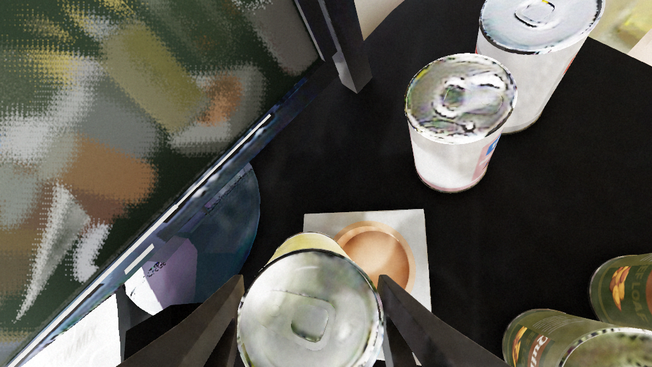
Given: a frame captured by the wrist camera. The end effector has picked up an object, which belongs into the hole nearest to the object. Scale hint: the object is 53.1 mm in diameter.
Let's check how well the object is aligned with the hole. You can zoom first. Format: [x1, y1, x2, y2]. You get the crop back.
[140, 27, 480, 367]
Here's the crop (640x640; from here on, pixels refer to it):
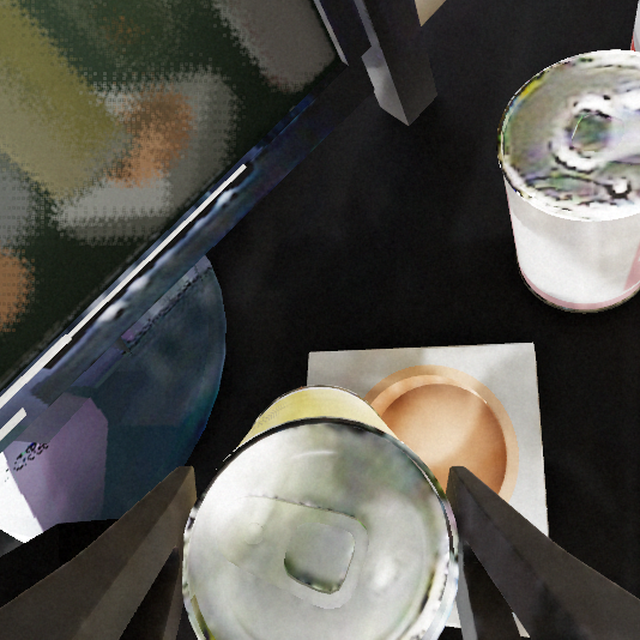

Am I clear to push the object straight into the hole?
Not yet. Tilt the object's tail end 10° toward the top of the picture and 26° further from the camera, pivoting on its leading end. Shift the object 8.8 mm toward the top of the picture and 33.7 mm nearer to the camera. Then guide it straight in.

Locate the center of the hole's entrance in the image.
[427, 451]

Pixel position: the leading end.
[319, 460]

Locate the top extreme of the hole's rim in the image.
[435, 375]

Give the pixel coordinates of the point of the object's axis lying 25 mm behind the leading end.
[319, 477]

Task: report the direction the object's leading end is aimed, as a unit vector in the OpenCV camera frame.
[-0.06, 0.10, 0.99]

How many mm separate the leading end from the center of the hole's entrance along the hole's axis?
Can't tell exactly from nearly end-on: about 11 to 32 mm. A side view would help.

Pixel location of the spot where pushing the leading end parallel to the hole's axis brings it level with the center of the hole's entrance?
[339, 462]
